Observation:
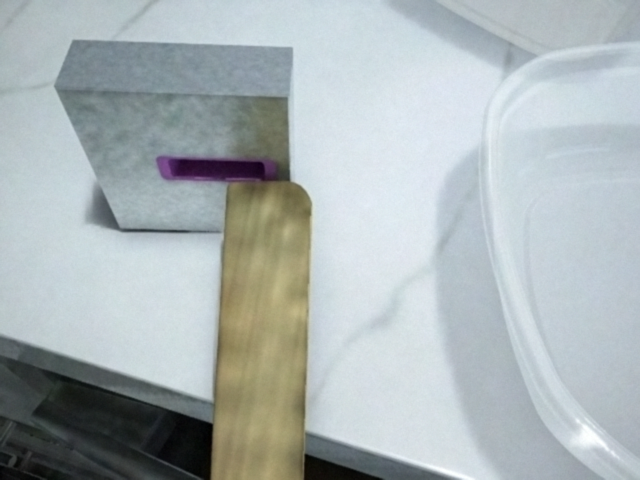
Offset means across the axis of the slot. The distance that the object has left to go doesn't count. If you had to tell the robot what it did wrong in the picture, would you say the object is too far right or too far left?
I'd say it's too far right.
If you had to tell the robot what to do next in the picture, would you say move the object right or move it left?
I'd say move it left.
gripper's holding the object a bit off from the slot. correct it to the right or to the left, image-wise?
to the left
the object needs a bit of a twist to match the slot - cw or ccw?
ccw
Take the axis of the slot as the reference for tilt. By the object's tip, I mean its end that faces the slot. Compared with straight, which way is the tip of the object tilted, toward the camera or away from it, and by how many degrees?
Toward the camera, 4°
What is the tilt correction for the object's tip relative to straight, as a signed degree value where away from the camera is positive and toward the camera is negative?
+4°
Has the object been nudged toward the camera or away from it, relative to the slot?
Away from it
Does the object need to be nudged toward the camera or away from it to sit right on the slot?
Toward it
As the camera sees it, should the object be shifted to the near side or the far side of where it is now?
the near side
